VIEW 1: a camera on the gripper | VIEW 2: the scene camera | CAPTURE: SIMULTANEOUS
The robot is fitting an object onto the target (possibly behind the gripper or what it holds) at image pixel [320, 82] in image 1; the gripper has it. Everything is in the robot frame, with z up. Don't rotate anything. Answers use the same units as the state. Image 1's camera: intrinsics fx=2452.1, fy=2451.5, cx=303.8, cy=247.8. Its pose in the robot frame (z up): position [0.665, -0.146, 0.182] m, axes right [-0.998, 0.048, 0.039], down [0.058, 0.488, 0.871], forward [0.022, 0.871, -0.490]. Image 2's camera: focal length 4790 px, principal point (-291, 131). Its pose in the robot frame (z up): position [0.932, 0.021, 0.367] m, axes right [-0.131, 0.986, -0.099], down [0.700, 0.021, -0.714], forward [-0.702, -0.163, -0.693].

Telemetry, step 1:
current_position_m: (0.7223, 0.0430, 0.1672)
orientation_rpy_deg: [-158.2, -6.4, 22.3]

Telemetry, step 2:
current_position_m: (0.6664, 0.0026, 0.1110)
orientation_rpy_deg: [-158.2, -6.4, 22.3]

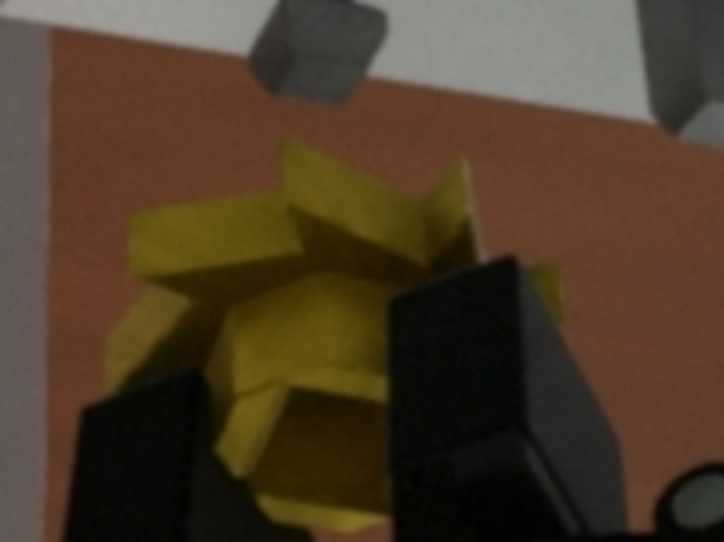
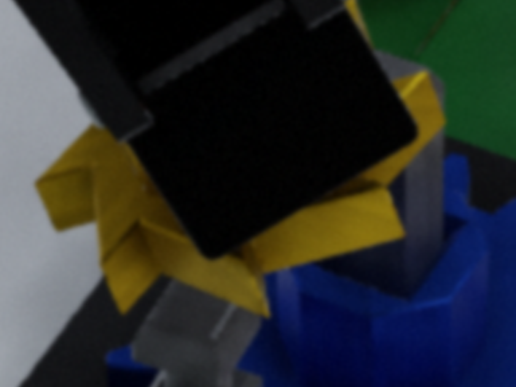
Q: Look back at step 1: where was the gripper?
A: (0.7223, 0.0430, 0.1672)
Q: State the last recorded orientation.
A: [-158.2, -6.4, 22.3]
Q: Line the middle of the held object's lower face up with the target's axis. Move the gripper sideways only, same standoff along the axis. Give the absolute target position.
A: (0.6662, -0.0021, 0.1110)
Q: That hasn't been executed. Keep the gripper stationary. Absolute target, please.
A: (0.6664, 0.0026, 0.1110)
